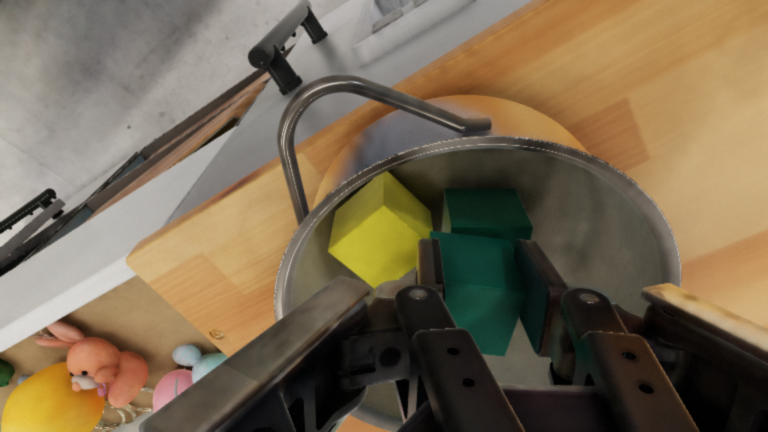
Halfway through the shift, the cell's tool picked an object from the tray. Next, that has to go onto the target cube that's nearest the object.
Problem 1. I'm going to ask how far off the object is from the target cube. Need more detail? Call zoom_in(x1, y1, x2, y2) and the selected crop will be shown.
zoom_in(350, 170, 560, 380)
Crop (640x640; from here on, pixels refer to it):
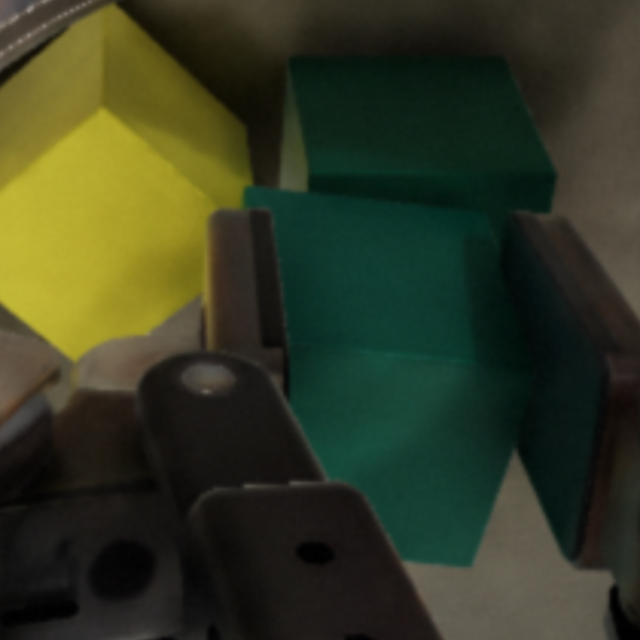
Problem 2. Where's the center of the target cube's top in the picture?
(421, 272)
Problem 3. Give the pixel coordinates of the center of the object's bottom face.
(340, 294)
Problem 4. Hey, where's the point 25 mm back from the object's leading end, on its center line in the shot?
(367, 434)
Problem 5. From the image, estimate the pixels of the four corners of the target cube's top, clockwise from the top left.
(308, 171), (561, 171), (525, 365), (293, 364)
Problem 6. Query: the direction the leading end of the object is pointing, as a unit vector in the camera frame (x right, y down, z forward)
[0.02, -0.52, 0.85]
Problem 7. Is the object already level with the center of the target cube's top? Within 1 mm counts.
yes
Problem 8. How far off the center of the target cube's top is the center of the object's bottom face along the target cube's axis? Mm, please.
0.6 mm
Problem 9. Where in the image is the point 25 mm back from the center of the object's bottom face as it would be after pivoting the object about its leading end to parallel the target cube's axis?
(368, 435)
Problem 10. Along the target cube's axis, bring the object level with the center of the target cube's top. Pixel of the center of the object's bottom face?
(339, 291)
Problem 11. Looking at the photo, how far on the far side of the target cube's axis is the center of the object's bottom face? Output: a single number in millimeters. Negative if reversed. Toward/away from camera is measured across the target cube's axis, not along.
+0.2
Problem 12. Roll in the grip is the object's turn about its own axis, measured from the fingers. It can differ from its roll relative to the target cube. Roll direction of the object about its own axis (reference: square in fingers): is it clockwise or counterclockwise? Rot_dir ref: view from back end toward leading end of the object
clockwise
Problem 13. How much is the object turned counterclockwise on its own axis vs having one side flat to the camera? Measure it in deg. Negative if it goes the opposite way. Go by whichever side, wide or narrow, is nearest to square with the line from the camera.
-20.4
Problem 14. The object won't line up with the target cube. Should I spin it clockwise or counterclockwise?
Spin it 7.4° counterclockwise.
